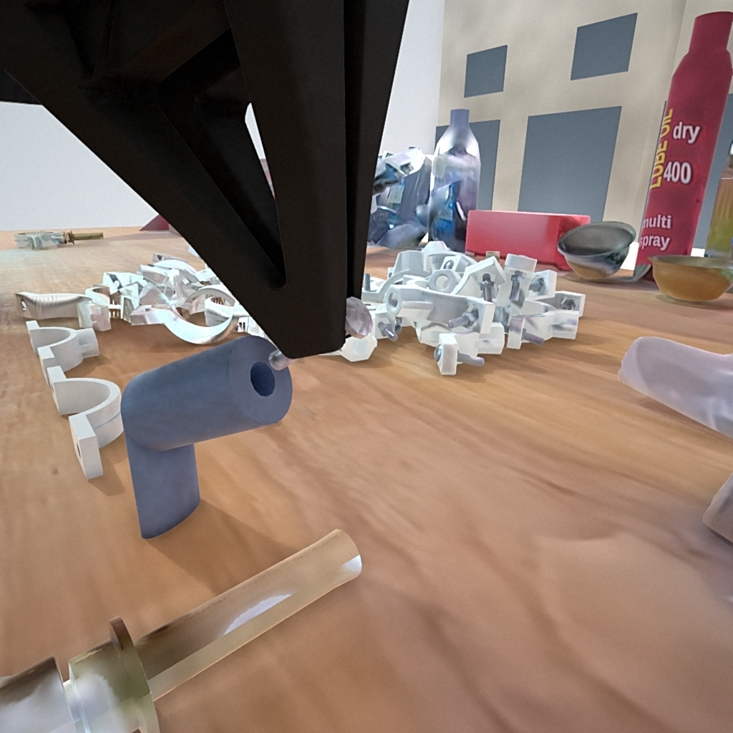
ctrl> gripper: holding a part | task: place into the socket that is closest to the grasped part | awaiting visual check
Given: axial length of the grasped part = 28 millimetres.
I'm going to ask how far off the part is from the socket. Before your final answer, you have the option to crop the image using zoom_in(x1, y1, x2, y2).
zoom_in(160, 250, 380, 470)
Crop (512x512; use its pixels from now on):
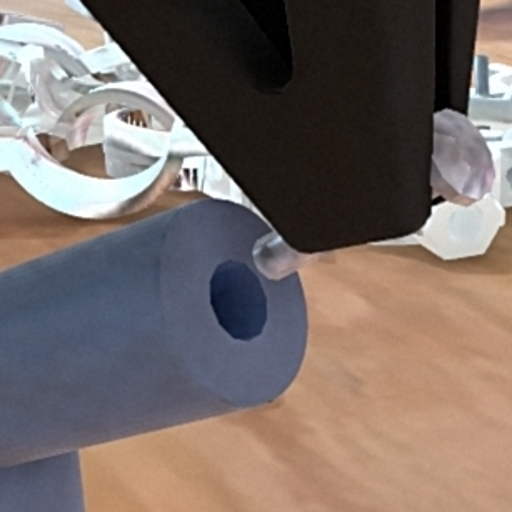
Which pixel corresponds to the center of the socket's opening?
(239, 300)
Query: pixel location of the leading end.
(271, 258)
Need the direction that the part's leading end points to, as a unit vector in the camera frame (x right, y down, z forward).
[-0.73, 0.33, 0.60]
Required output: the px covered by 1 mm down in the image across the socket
9.4
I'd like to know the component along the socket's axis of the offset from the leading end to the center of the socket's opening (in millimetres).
9 mm
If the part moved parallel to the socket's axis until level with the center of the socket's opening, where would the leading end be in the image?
(208, 278)
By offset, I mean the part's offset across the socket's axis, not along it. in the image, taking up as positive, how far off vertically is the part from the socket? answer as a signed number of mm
+3 mm
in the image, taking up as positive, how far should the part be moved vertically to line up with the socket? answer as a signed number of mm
-3 mm
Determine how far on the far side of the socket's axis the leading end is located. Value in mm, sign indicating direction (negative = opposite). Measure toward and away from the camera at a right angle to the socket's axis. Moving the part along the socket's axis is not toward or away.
-4
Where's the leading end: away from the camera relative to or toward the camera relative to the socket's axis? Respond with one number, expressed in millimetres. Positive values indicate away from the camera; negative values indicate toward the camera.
-4
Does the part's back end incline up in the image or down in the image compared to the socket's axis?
Up
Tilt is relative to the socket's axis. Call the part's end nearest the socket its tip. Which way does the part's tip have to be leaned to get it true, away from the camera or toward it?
Toward
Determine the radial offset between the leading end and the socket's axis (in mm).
5 mm
